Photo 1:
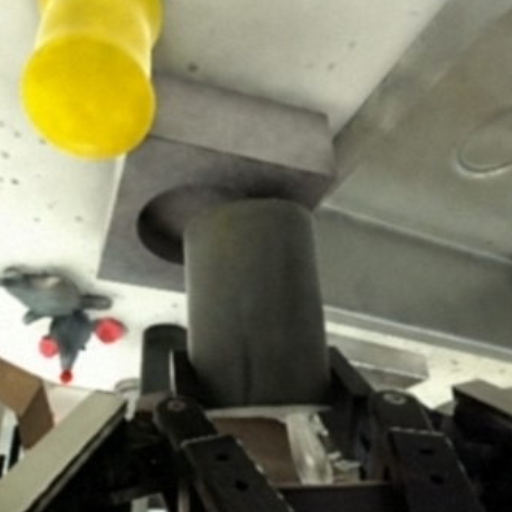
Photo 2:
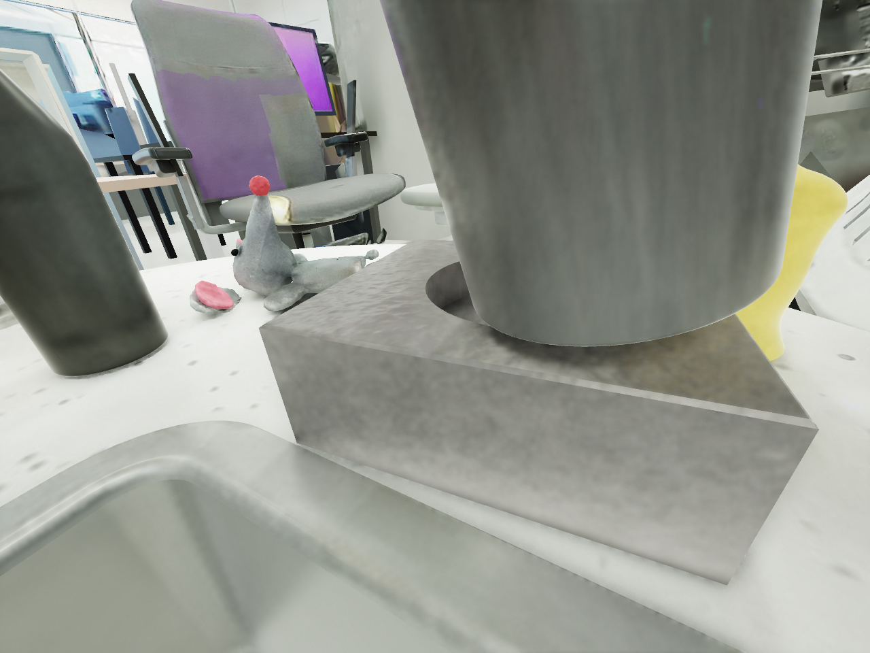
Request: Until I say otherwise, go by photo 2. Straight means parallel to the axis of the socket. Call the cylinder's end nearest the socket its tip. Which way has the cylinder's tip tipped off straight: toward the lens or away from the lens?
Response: Away from the lens, by 6°.
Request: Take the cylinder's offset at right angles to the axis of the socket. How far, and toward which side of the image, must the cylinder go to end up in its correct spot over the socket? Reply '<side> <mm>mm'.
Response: left 12mm
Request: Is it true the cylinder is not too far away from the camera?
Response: Yes
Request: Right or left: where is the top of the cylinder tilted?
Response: left
